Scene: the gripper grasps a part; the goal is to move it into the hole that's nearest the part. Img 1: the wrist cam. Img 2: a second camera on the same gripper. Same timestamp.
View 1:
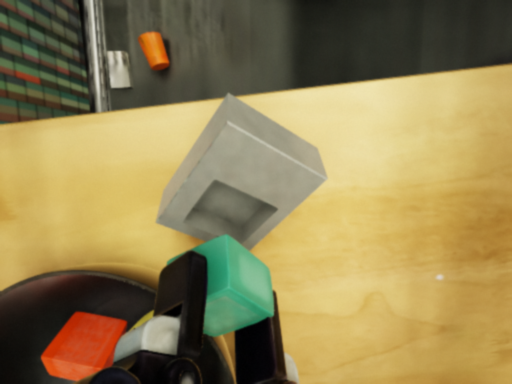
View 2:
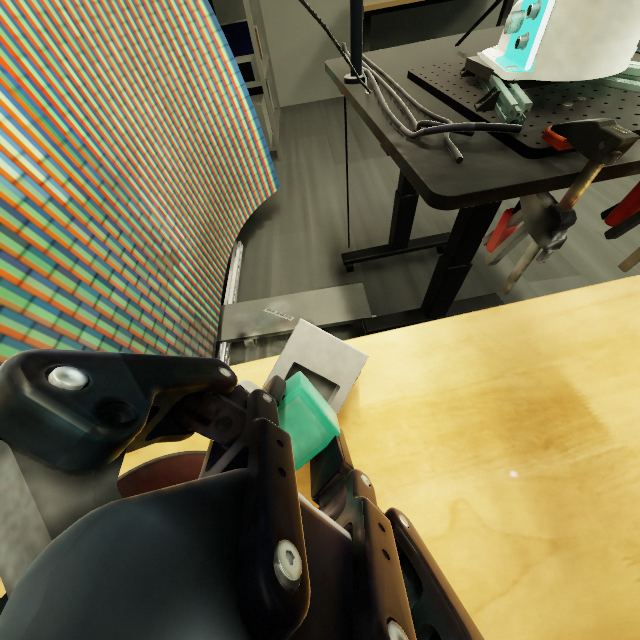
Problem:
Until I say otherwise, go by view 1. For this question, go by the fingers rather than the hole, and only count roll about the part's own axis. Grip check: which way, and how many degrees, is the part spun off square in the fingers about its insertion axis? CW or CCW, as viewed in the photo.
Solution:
CW 10°
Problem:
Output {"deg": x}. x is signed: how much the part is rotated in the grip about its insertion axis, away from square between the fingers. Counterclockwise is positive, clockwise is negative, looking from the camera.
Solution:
{"deg": -10}
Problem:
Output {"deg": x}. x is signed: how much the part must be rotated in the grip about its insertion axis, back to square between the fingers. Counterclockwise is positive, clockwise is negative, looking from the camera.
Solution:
{"deg": 10}
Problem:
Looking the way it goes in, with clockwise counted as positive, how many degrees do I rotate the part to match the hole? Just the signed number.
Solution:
-23
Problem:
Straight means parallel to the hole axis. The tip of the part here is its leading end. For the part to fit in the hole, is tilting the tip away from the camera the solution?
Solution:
Yes
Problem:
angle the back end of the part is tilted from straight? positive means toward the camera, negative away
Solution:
-3°
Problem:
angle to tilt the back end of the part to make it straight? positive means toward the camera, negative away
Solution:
+3°
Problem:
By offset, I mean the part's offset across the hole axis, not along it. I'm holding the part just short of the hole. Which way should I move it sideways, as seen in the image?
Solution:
Right.
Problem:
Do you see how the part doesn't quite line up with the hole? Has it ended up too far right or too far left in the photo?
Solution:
It's ended up too far left.
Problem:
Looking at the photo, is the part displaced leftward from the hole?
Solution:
Yes
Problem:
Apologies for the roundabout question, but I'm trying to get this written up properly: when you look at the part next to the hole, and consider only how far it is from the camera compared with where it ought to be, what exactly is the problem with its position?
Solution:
It's too close to the camera
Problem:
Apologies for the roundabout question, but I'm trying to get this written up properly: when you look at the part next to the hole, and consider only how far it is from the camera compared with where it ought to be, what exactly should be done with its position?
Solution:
Move it farther from the camera
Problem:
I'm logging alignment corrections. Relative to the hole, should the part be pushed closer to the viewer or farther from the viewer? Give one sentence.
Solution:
It should be pushed farther from the viewer.
